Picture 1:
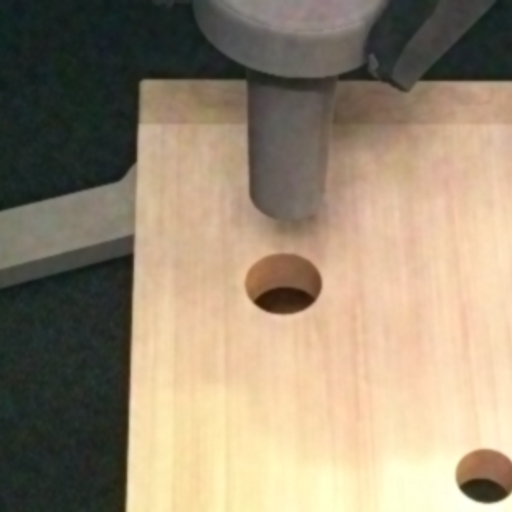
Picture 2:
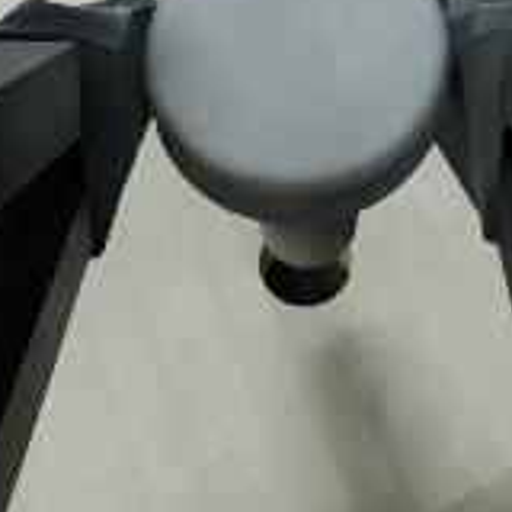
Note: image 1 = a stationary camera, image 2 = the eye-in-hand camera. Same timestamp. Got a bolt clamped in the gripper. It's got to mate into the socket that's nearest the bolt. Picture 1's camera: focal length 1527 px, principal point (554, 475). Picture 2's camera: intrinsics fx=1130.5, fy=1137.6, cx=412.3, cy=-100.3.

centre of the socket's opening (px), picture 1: (283, 283)
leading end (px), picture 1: (286, 194)
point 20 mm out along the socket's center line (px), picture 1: (280, 222)
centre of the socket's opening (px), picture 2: (306, 260)
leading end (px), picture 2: (308, 220)
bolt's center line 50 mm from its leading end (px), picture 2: (300, 62)
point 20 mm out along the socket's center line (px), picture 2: (306, 205)
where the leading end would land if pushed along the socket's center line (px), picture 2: (307, 284)
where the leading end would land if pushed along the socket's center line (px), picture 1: (290, 267)
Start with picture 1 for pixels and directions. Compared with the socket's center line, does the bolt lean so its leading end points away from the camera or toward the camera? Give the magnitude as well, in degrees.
toward, 4°
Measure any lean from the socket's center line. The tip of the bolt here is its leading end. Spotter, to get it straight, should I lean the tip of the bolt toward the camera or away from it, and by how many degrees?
Away from the camera, 4°
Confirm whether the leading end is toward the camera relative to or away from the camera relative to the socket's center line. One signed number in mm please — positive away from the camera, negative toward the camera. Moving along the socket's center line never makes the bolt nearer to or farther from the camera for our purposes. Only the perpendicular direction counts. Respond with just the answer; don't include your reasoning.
3.9
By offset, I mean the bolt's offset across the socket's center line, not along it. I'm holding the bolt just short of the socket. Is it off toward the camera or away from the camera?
It's off away from the camera.
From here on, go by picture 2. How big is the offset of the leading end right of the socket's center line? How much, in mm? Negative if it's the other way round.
0.3
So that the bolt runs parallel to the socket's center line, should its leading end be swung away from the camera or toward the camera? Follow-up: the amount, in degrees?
toward, 5°
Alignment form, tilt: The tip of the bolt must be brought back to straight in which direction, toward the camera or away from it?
The tip must be brought back 5° toward the camera.
